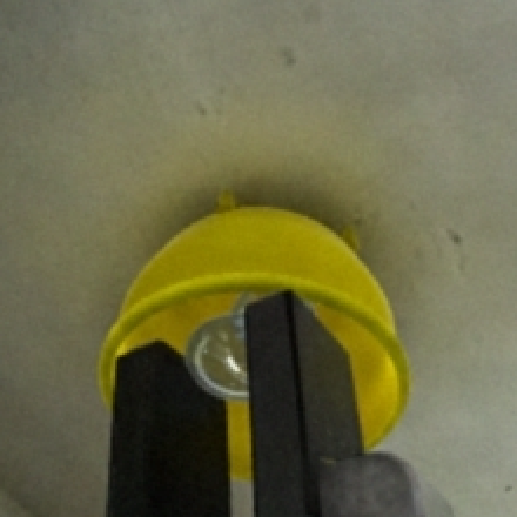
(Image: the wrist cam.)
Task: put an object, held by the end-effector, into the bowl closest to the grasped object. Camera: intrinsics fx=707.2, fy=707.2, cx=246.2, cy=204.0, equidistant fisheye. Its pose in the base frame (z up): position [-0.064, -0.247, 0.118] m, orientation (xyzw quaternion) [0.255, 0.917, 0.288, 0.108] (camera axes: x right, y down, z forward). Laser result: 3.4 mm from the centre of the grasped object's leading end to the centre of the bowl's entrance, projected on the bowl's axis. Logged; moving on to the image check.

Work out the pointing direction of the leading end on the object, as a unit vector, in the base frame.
[-0.01, -0.13, -0.99]

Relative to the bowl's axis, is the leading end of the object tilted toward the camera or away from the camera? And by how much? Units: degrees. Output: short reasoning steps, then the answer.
Leading end at (246, 340)
10 mm back along its center line: (247, 392)
If it were straight, that would be at (243, 387)
The difference has a component of 4.6 px away from the camera
At about 4.03 px/mm, that's 4.6 / 4.03 = 1.1 mm
Its back end leans asin(1.1 / 10) = 6° that way, so its leading end points toward the camera
Answer: 6 degrees toward

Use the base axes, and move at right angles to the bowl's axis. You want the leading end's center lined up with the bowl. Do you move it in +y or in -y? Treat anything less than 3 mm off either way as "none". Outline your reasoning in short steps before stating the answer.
Move right ≈ 1.9 mm, along [-0.83, 0.56, 0.00]
Move away from the camera ≈ 19.7 mm, along [0.56, 0.83, 0.00]
y: 1.9 × 0.56 + 19.7 × 0.83 = 17.4 mm
Answer: +y

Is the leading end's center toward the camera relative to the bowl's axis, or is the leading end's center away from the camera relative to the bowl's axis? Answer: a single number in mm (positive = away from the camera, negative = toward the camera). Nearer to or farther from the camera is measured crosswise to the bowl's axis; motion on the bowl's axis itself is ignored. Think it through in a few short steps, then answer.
Leading end at (246, 340), bowl at (253, 399)
Gap along the axis ≈ 3.4 mm
Pushed straight in, it lands at (247, 326)
Its miss has a component of 72.6 px toward the camera
Scale that way ≈ 3.68 px/mm
Offset = 72.6 / 3.68 = 19.7 mm
Answer: -19.7

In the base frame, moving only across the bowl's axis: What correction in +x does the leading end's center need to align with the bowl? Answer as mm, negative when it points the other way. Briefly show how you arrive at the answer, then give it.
Move right ≈ 1.9 mm, along [-0.83, 0.56, 0.00]
Move away from the camera ≈ 19.7 mm, along [0.56, 0.83, 0.00]
x: 1.9 × -0.83 + 19.7 × 0.56 = 9.5 mm
Answer: 9.5

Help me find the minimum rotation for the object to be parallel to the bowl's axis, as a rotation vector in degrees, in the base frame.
[8, 0, 0]

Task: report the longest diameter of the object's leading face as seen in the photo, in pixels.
115

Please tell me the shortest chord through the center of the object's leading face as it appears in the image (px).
69

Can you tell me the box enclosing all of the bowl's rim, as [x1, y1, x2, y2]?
[111, 294, 397, 476]

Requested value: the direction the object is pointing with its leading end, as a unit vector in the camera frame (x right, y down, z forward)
[-0.02, -0.67, 0.74]

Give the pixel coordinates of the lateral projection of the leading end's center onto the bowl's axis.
(252, 413)
